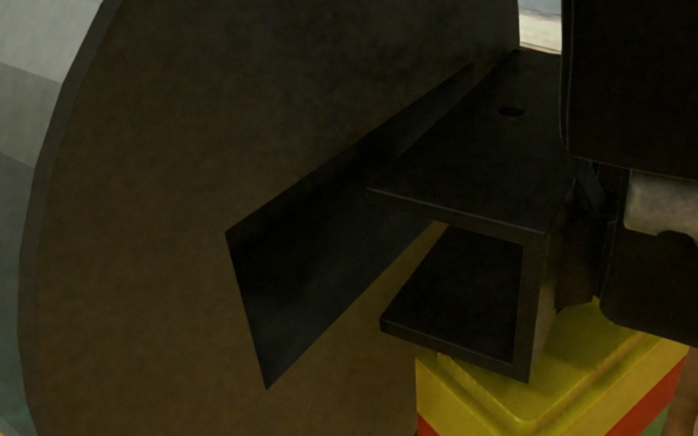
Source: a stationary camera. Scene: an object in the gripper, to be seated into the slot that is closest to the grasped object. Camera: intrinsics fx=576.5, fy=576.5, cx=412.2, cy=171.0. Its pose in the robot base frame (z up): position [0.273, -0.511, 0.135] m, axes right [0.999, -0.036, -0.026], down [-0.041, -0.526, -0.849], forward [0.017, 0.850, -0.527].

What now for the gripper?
Tilt the object's tail end 4° toward the bottom of the picture and 5° nearer to the camera, pivoting on its leading end. Move the object 12 mm toward the bottom of the picture and 19 mm nearer to the camera. Then guide it straight in.
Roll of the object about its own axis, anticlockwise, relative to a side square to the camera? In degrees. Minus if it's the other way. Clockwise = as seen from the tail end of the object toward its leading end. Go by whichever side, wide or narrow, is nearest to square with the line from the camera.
+34
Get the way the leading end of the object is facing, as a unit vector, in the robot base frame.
[-0.88, 0.48, 0.00]
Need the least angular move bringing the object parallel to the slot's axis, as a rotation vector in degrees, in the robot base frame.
[0, 0, -6]
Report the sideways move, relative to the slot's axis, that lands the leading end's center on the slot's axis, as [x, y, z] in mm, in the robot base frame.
[-12.7, -18.4, 2.6]
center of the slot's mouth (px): (384, 200)
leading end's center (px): (453, 167)
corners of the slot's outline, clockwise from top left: (224, 232), (473, 58), (469, 183), (265, 392)
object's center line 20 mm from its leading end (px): (536, 186)
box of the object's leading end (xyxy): [364, 44, 510, 331]
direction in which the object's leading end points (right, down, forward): [-0.89, -0.22, 0.39]
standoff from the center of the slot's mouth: 4 mm
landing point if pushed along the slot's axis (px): (439, 162)
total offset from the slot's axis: 23 mm
